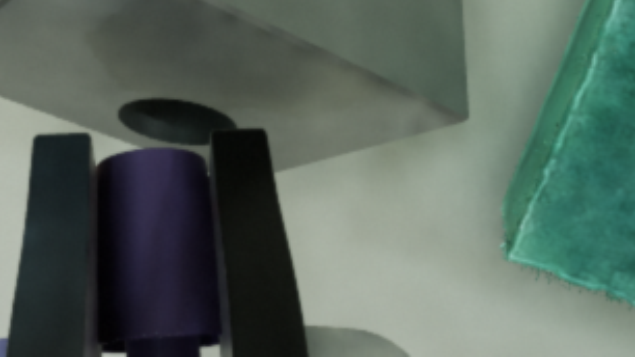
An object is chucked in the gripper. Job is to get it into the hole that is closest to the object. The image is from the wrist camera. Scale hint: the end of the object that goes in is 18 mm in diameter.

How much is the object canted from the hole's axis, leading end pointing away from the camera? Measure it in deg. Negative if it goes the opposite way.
0

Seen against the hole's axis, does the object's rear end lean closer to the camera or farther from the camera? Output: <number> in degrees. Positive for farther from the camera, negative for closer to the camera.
0
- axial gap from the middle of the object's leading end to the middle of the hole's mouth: 10.2 mm

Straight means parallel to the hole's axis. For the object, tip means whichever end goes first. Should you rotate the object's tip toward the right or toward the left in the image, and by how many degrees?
Toward the right, 12°
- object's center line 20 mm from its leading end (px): (161, 319)

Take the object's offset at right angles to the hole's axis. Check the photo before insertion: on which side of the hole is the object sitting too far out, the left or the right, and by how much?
The left, 3.0 mm

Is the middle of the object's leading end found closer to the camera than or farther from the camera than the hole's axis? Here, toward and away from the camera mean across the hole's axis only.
closer

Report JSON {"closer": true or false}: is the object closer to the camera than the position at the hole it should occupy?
{"closer": true}
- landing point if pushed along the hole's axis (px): (160, 97)
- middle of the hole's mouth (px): (177, 123)
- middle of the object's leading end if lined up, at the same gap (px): (168, 187)
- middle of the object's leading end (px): (150, 164)
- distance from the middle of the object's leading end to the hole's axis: 9.9 mm
